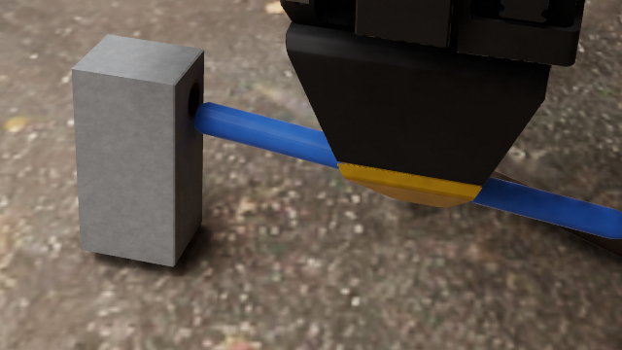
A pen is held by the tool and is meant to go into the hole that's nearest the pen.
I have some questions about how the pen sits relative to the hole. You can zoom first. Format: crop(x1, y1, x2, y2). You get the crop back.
crop(160, 20, 310, 170)
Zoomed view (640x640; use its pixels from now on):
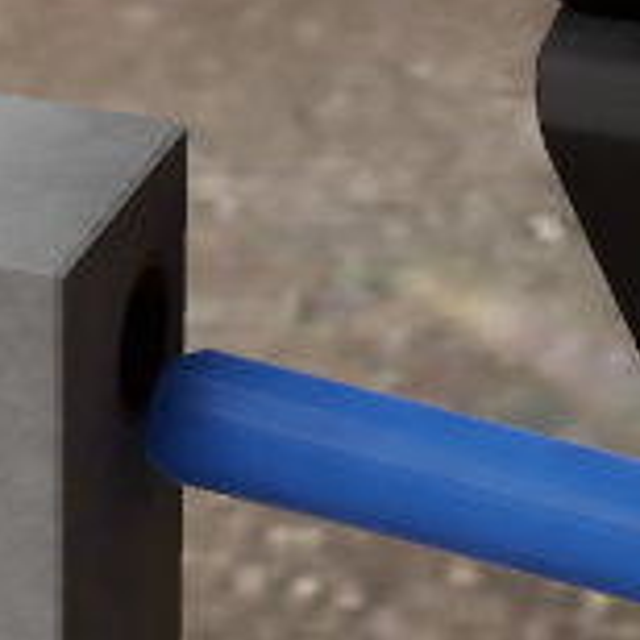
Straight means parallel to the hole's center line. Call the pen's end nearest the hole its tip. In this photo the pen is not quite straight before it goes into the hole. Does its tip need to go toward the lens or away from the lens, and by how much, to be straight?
Away from the lens, 3°
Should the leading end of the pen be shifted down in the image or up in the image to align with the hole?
Up
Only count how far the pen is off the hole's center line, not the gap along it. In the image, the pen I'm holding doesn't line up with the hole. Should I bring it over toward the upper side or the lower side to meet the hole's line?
upper
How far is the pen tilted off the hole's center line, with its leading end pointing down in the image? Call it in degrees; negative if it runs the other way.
-5
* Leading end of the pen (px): (162, 407)
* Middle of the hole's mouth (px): (143, 338)
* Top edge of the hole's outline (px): (155, 263)
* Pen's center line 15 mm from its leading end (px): (379, 464)
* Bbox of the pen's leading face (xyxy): [140, 344, 183, 470]
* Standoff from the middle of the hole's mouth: 1 mm
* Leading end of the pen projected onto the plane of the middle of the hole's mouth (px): (144, 404)
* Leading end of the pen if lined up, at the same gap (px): (161, 341)
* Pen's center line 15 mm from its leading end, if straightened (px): (381, 443)
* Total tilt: 6°
